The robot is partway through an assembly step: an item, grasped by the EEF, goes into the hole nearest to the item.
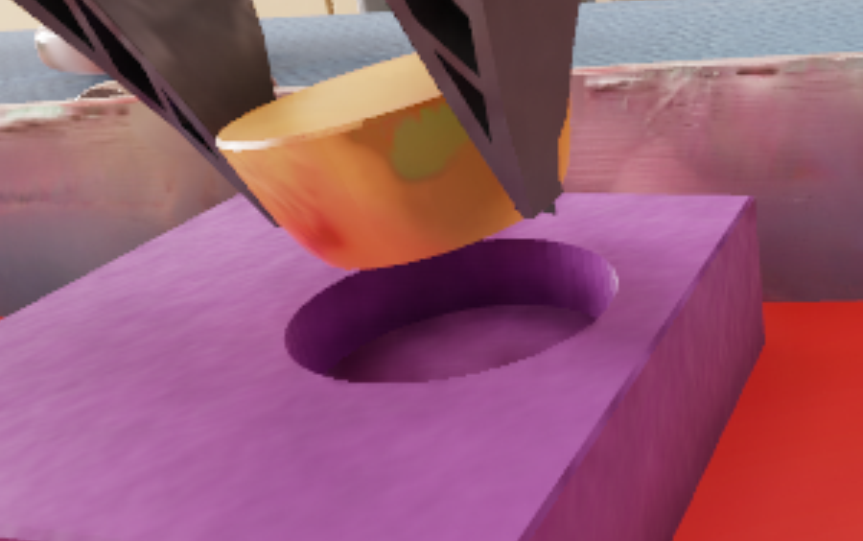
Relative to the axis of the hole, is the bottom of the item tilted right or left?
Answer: Right
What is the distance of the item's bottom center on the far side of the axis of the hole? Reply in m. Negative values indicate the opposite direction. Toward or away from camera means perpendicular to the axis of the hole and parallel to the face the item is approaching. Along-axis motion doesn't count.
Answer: +0.0043
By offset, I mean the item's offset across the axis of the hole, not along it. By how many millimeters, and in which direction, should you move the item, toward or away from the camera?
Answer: 4.3 mm toward the camera
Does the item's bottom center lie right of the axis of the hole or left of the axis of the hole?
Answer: Right
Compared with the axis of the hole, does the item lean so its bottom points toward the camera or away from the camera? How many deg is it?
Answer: Toward, 4°
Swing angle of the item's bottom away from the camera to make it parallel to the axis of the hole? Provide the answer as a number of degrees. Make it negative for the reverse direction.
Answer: +4
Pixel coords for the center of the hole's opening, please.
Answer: [455, 301]
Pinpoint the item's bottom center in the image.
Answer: [443, 215]
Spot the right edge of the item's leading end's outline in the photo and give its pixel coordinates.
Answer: [568, 175]
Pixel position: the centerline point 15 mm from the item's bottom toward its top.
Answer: [399, 94]
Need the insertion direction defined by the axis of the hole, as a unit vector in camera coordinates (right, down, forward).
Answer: [0.09, 0.91, 0.42]
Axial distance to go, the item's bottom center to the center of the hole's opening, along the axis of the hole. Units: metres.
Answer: 0.0093 m
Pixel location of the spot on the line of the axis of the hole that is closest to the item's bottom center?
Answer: [439, 228]
